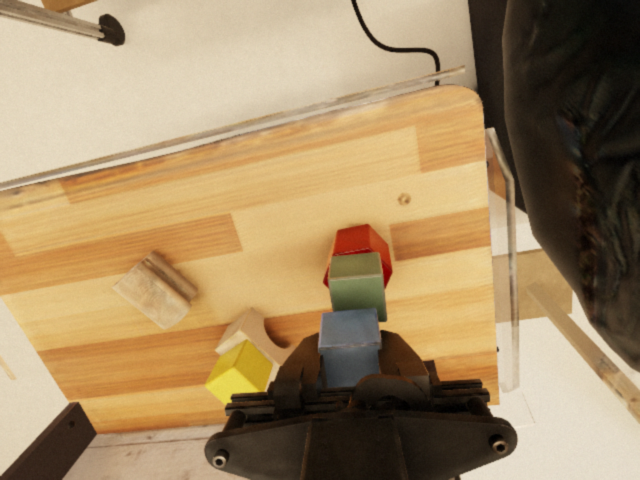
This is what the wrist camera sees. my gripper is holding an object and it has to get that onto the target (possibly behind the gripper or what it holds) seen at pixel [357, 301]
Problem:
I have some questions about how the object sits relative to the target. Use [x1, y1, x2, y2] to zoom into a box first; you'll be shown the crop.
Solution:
[280, 240, 430, 390]
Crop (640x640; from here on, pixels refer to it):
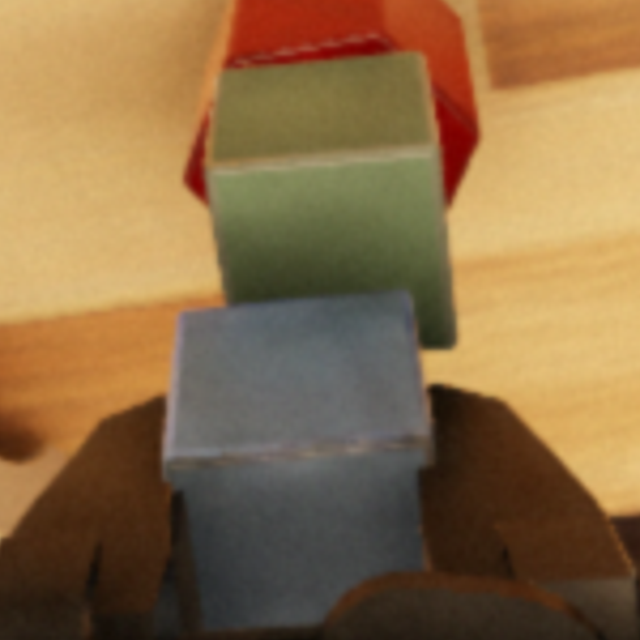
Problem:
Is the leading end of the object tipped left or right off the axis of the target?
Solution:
Left
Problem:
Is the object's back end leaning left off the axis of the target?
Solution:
No
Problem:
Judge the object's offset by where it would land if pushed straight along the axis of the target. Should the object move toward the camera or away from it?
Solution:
toward
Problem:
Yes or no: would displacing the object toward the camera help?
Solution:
Yes
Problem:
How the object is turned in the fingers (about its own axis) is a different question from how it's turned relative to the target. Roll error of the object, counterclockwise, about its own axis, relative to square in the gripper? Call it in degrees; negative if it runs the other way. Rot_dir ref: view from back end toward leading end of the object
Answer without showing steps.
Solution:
-1
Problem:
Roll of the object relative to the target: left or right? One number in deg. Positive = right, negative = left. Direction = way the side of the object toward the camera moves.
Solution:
1
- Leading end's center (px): x=301, y=392
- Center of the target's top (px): x=331, y=261
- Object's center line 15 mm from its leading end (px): x=312, y=470
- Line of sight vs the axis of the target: 32°
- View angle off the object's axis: 37°
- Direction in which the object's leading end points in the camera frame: [0.00, -0.36, 0.93]
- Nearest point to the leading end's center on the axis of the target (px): x=331, y=273
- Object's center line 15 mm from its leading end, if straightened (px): x=300, y=471
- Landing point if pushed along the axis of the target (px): x=301, y=379
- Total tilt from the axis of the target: 5°
